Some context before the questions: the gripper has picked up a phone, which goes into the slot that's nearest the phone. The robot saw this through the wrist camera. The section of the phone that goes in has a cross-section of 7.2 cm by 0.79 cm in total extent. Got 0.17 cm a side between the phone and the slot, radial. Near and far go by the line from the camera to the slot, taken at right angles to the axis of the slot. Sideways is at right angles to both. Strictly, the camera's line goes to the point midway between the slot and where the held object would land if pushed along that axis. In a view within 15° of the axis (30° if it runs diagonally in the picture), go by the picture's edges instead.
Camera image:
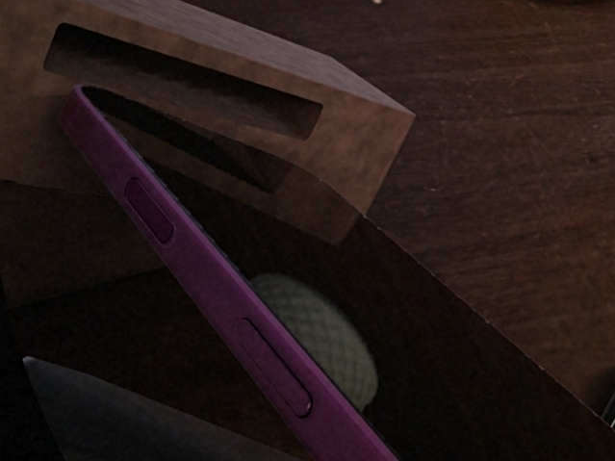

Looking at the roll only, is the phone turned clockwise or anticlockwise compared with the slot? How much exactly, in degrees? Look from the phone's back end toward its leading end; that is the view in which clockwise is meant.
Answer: Clockwise, 6°
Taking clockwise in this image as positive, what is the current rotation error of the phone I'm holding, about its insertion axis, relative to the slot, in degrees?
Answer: +6°
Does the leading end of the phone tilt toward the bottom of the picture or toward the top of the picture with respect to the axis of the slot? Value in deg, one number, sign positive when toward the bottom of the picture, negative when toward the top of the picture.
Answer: 0
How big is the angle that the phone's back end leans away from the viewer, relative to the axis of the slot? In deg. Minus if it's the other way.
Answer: -1
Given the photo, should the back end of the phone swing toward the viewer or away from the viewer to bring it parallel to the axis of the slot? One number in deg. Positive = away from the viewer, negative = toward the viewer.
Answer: 1
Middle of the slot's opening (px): (200, 89)
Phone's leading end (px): (193, 139)
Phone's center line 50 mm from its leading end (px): (303, 250)
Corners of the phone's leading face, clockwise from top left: (88, 80), (292, 160), (277, 186), (71, 113)
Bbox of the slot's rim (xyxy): [40, 20, 325, 141]
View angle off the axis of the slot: 34°
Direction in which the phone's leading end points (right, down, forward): [-0.56, -0.45, 0.69]
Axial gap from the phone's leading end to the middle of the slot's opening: 13 mm
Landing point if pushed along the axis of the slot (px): (171, 116)
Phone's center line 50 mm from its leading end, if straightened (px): (304, 253)
